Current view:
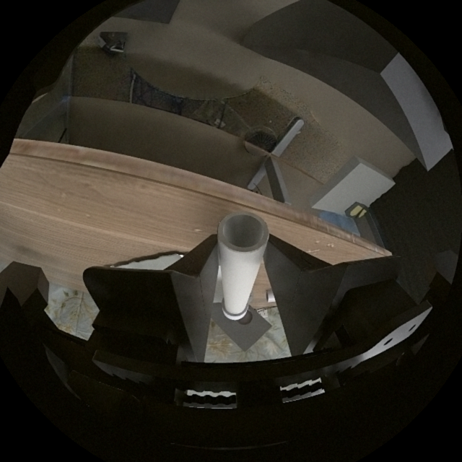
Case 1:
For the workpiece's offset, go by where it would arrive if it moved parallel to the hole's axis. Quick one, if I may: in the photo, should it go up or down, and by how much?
Down, 4 mm
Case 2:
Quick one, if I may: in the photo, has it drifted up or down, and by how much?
Up, 4 mm
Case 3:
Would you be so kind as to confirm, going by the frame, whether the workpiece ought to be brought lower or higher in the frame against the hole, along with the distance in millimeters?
Lower, 4 mm
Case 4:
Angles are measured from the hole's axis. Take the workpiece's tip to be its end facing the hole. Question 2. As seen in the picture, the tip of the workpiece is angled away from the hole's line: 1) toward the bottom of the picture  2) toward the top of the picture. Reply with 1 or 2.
1
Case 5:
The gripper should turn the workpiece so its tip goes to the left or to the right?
So the tip goes to the right.
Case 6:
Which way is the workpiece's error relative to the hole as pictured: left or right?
Left
